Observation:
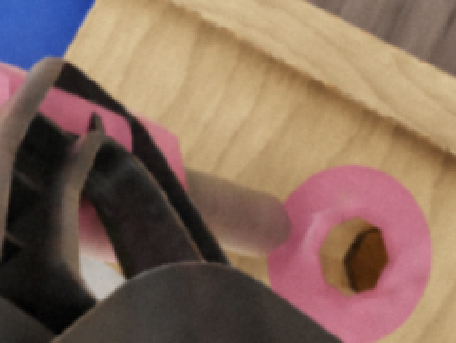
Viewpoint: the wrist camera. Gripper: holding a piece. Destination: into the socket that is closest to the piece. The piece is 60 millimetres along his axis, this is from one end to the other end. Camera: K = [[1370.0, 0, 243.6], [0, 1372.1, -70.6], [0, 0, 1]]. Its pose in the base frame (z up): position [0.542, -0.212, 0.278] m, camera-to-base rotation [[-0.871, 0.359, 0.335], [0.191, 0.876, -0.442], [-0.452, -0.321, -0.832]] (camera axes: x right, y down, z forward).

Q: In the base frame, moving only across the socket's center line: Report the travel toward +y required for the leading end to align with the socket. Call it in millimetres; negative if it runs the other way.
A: 5.5

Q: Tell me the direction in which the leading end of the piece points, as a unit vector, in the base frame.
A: [-0.07, 0.02, -1.00]

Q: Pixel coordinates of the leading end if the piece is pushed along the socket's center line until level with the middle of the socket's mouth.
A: [279, 229]

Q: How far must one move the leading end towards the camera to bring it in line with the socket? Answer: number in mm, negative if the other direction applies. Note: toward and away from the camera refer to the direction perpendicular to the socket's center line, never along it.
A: 9.8

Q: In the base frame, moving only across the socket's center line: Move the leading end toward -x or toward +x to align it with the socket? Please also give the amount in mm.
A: 8.1 mm -x

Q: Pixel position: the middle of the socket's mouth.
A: [346, 254]

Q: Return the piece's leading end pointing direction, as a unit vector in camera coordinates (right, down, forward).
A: [0.51, 0.31, 0.80]

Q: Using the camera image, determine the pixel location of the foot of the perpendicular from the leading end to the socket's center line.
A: [342, 252]

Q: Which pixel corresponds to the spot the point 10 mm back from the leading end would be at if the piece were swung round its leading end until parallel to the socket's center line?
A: [238, 216]

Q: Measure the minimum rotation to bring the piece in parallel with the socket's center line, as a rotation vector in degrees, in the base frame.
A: [-1, -4, 0]

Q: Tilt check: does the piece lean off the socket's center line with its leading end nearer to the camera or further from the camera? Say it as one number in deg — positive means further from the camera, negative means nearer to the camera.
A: -4

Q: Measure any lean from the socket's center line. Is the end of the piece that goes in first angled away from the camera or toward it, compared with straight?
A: toward

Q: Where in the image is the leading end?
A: [274, 228]
